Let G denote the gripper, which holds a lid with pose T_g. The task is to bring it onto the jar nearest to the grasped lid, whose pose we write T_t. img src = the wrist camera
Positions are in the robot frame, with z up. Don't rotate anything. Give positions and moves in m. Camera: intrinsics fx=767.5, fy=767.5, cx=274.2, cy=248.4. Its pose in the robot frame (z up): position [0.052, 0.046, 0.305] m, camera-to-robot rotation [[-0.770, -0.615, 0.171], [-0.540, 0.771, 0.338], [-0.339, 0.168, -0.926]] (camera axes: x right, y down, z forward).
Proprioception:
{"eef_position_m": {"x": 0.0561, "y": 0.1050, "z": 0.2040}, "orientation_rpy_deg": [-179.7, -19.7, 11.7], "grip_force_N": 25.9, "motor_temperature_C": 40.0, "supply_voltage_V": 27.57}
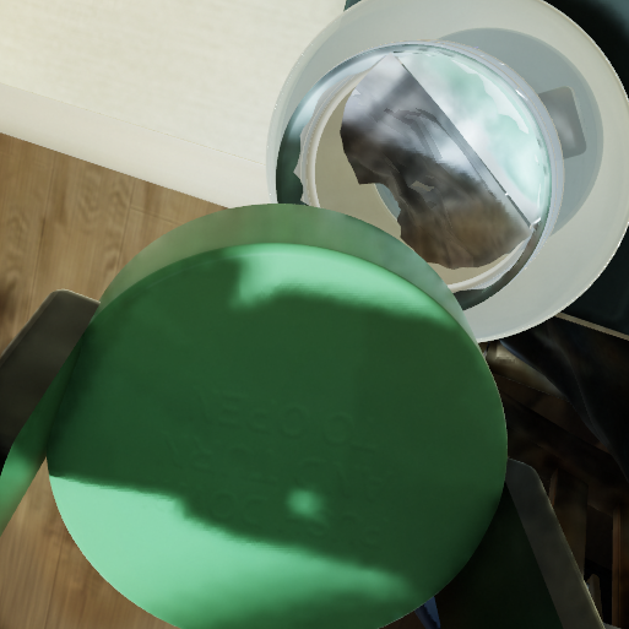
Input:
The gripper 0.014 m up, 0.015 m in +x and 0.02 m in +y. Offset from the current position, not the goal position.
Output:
{"x": 0.0150, "y": 0.0200, "z": 0.0140}

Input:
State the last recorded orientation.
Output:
[-179.7, -19.7, 11.7]

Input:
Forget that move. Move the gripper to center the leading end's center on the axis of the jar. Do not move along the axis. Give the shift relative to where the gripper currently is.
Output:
{"x": 0.0064, "y": -0.0316, "z": 0.0000}
